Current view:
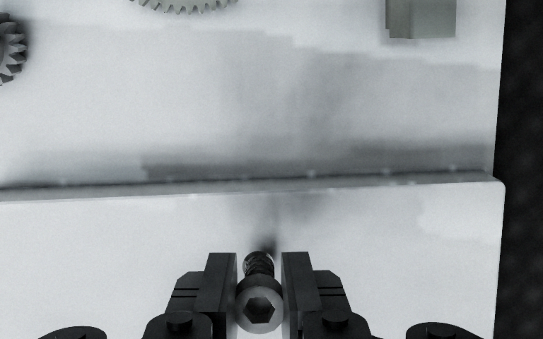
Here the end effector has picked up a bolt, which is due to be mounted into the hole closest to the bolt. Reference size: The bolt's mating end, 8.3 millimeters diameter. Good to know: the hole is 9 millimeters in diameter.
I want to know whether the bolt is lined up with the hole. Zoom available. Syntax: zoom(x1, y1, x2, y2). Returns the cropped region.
zoom(220, 220, 320, 320)
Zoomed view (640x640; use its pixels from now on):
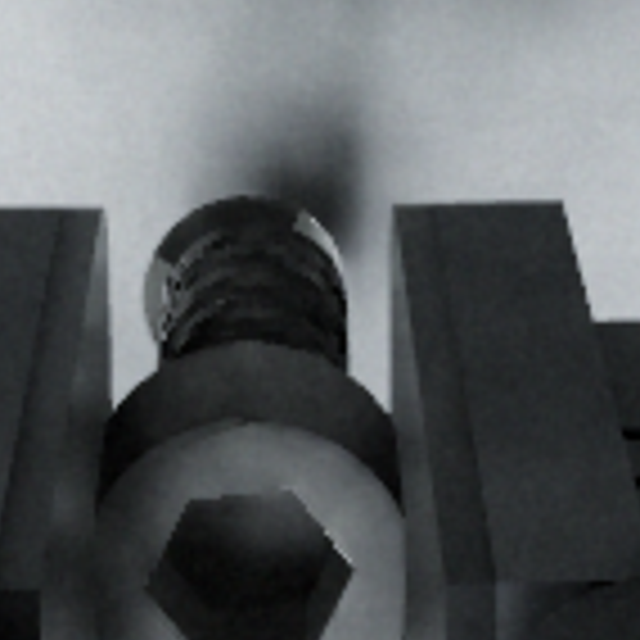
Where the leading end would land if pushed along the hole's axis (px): (248, 283)
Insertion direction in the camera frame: [-0.13, -0.23, 0.97]
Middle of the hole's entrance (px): (244, 292)
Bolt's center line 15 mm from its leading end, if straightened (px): (294, 446)
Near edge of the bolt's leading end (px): (230, 219)
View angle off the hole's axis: 23 deg

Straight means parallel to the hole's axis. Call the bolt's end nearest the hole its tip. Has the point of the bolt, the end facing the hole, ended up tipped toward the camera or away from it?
Away from it

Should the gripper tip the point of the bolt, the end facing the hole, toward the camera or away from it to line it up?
Toward the camera

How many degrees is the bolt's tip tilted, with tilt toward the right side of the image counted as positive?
6°
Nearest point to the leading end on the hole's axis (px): (250, 314)
